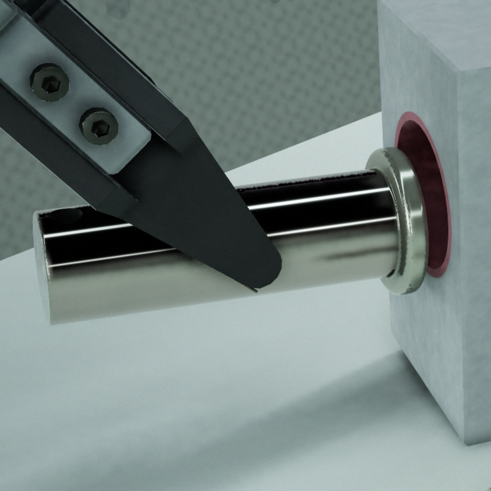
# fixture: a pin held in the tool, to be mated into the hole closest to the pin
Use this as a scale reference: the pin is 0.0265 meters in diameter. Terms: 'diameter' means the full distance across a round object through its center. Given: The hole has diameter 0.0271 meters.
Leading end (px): [405, 219]
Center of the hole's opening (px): [421, 194]
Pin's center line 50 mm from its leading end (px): [128, 257]
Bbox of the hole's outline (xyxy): [397, 120, 448, 268]
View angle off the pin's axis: 72 degrees
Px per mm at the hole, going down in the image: 5.6
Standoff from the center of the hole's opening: 3.3 mm
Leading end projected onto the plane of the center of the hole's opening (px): [422, 216]
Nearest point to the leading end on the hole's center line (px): [404, 197]

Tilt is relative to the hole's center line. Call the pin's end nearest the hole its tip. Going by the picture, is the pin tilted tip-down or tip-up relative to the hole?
tip-down

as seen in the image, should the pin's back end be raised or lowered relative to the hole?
it should be lowered.

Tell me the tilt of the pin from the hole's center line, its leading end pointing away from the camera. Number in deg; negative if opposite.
1

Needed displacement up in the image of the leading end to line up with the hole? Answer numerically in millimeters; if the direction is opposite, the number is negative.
3.8

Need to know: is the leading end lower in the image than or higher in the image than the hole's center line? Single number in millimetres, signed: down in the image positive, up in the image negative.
3.8

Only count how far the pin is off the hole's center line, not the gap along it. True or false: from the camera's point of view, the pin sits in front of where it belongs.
False

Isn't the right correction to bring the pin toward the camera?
Yes
